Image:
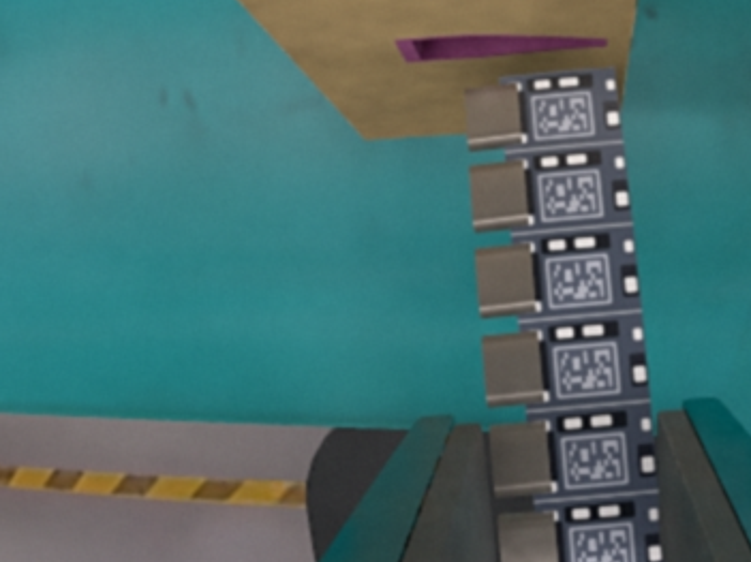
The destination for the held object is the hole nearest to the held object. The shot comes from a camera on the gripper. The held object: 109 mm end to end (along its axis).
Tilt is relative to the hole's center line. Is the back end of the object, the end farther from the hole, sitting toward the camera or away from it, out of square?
Toward the camera
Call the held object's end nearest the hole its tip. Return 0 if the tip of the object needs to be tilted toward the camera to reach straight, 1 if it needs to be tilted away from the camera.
0
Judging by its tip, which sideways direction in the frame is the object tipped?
Left
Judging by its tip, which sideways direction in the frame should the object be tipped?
Right
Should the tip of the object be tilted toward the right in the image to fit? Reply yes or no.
yes
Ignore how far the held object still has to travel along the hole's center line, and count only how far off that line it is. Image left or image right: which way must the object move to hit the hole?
Image left
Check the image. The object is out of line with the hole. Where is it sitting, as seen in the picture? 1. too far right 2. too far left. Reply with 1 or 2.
1
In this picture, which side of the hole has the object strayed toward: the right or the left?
It has strayed toward the right.
